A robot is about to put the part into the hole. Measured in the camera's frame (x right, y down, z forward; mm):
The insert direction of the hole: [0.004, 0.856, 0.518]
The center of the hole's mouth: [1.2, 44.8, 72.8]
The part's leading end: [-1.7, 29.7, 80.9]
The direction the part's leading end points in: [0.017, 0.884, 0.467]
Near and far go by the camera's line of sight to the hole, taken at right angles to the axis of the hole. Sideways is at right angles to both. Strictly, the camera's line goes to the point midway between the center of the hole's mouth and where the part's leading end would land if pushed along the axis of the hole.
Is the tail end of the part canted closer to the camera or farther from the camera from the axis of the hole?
farther

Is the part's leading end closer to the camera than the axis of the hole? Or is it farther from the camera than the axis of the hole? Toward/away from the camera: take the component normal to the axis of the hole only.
farther

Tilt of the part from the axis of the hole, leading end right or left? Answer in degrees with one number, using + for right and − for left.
1

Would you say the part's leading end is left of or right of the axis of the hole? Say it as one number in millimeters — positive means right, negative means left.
-2.8
